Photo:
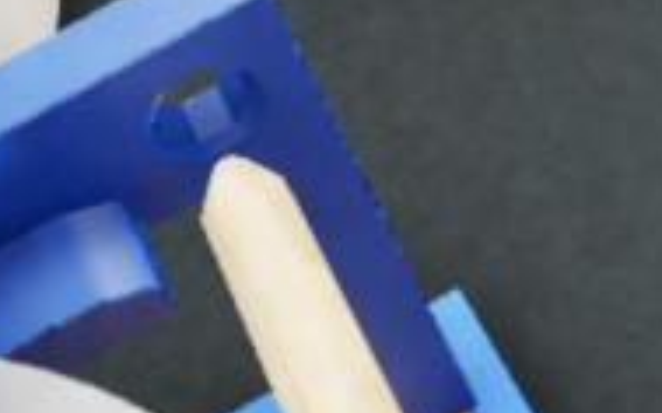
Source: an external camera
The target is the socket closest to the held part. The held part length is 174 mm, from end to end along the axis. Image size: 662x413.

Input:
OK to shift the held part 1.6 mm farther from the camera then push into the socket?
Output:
No. Tilt the held part's tail end 12° farther from the camera, pivoting on its leading end. Then make that move, and slide it straight in.
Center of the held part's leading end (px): [230, 170]
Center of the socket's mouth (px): [205, 114]
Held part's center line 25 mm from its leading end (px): [316, 357]
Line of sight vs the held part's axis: 41°
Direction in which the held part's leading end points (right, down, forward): [-0.35, -0.61, 0.71]
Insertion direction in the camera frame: [-0.43, -0.73, 0.54]
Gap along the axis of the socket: 8.3 mm
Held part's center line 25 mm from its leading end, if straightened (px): [341, 387]
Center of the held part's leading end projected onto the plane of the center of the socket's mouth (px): [197, 106]
